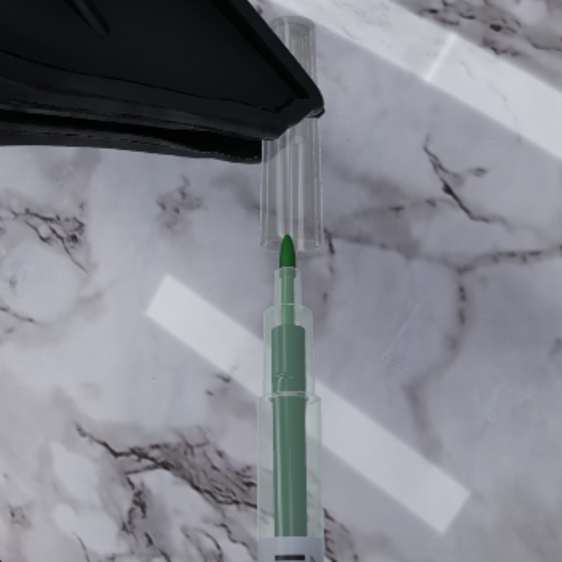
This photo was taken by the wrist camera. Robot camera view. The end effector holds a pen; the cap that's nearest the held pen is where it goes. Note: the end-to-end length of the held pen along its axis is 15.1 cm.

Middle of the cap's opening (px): (291,245)
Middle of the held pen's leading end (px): (287,234)
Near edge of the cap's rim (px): (291,238)
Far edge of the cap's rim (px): (291,251)
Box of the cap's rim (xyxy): [265, 238, 317, 251]
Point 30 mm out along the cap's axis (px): (293,425)
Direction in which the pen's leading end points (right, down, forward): [-0.02, -0.99, 0.14]
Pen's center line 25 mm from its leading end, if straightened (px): (289,390)
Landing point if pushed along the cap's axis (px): (287,233)
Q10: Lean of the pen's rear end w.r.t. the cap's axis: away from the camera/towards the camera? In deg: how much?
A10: 8.5° towards
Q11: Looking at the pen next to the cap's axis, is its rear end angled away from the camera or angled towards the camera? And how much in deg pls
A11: 8.5° towards
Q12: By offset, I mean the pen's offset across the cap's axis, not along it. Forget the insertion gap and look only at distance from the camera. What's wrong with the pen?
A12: Too close to the camera.
